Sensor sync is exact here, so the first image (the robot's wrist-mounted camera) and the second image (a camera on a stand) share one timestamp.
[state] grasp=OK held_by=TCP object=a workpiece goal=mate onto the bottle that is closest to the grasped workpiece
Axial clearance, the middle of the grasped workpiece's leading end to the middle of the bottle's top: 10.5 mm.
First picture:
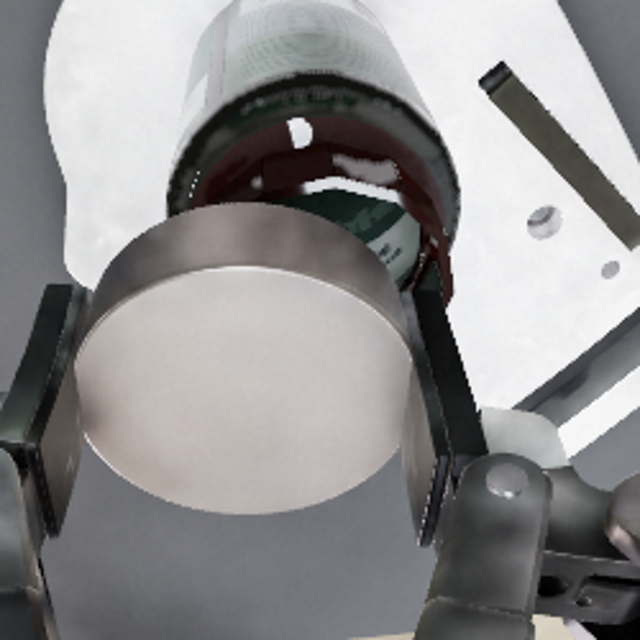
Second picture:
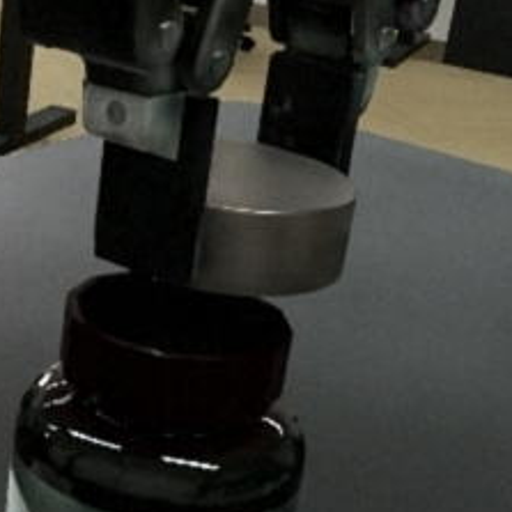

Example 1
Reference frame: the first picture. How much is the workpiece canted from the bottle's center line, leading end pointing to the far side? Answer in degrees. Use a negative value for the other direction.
-0.4
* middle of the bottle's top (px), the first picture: [325, 293]
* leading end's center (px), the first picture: [246, 337]
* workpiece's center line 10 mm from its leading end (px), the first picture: [245, 375]
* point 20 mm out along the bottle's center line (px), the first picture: [335, 363]
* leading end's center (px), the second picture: [217, 249]
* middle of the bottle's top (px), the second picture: [180, 312]
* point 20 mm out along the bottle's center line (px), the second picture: [193, 223]
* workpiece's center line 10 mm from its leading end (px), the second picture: [224, 205]
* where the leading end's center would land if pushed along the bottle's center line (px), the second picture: [210, 294]
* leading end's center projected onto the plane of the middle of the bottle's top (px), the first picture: [246, 302]

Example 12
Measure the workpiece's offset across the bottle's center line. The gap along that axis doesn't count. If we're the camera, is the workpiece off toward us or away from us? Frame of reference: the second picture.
away from us
